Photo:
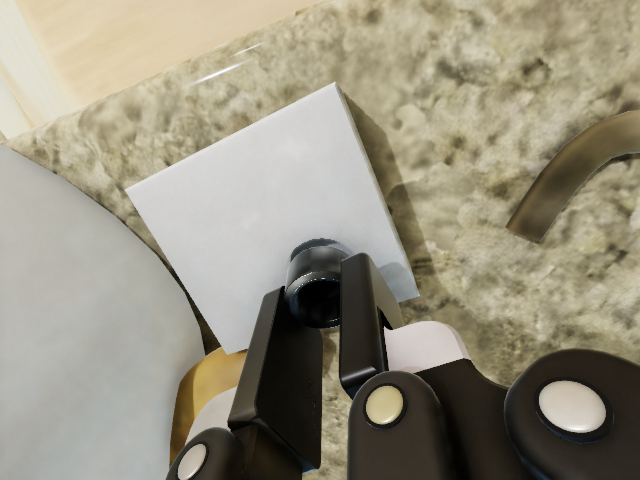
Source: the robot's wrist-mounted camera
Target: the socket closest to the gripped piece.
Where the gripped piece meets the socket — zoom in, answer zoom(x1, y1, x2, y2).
zoom(260, 180, 410, 330)
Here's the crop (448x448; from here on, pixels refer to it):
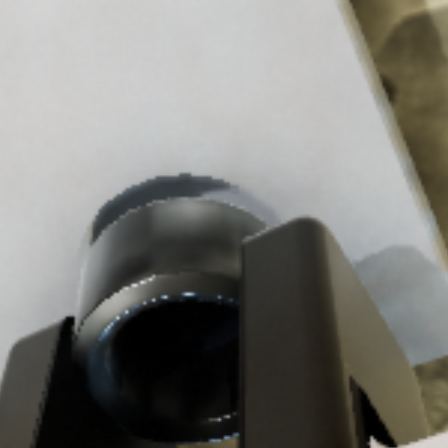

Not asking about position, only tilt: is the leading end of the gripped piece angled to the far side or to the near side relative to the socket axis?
Near side

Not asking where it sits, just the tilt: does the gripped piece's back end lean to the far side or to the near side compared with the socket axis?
Far side

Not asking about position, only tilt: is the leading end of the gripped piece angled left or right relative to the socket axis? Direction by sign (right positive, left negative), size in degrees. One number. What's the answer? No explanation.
-10

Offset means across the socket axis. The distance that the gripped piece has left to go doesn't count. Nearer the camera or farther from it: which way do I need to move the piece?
Farther from it.

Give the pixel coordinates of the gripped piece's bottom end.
[187, 282]

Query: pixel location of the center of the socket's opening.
[188, 279]

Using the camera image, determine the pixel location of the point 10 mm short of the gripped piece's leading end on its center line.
[187, 354]

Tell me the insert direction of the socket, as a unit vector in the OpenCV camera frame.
[0.13, -0.34, 0.93]

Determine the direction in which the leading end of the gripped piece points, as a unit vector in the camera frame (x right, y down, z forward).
[0.01, -0.53, 0.85]

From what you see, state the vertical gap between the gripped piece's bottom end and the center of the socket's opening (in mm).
9 mm

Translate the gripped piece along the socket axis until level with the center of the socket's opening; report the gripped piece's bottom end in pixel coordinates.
[198, 243]
